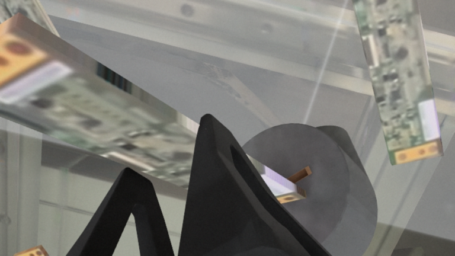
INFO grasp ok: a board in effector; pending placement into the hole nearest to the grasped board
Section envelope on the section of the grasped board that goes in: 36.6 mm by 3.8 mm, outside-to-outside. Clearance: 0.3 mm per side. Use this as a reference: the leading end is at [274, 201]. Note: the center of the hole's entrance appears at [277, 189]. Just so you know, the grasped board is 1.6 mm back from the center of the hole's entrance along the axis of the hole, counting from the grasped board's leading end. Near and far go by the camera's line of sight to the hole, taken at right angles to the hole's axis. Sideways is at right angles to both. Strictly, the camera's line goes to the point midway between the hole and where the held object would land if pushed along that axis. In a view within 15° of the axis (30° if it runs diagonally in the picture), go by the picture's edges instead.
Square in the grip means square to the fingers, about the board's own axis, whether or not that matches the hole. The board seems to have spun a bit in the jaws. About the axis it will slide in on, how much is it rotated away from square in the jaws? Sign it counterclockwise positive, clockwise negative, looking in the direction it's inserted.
-16°
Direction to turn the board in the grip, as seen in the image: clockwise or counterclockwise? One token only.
counterclockwise
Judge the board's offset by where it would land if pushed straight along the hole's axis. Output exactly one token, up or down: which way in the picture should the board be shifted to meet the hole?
up
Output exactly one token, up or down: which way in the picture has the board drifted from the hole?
down
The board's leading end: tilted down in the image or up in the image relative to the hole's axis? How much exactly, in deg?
3° up
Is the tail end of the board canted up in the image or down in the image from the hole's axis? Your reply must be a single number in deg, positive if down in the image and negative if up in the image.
3
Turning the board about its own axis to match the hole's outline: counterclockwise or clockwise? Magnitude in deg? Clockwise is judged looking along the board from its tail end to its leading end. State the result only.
17° counterclockwise
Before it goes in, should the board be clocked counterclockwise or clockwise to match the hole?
counterclockwise
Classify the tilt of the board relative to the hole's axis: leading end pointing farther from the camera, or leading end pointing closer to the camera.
Farther
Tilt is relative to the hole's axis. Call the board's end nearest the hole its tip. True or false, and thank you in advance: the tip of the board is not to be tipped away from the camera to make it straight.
True
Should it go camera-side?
No.
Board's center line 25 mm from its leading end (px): [250, 190]
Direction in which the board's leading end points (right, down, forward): [0.54, 0.36, 0.76]
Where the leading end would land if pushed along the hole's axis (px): [275, 202]
